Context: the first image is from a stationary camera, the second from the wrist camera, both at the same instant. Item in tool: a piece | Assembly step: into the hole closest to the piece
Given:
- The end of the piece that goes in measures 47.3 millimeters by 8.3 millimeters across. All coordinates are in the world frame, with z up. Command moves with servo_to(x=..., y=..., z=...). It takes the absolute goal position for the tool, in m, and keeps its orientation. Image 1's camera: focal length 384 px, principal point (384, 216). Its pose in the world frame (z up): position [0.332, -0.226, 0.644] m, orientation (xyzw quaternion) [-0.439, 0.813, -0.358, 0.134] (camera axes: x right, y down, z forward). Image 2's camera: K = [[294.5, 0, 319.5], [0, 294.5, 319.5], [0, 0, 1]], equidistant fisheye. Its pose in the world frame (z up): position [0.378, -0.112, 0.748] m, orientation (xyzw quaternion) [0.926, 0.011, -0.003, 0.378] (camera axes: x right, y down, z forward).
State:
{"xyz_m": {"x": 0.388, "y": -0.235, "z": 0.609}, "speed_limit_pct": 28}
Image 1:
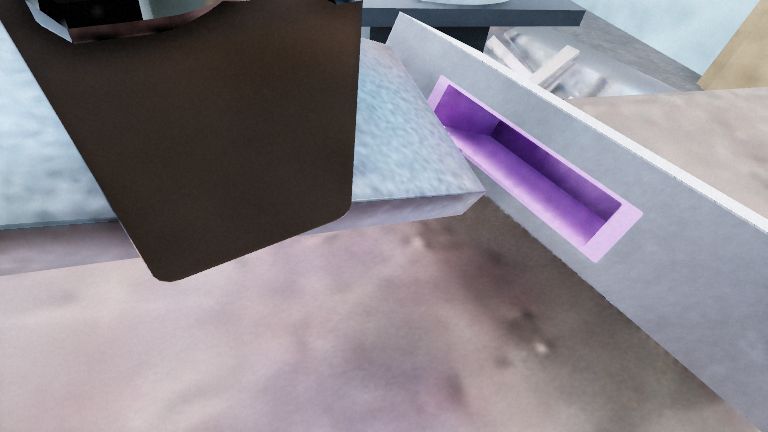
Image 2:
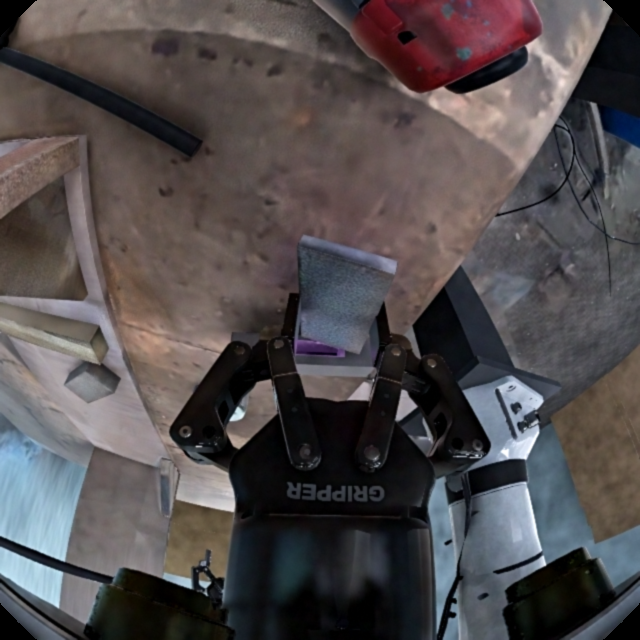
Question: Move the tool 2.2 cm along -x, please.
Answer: servo_to(x=0.366, y=-0.235, z=0.609)
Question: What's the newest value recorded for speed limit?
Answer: 28%
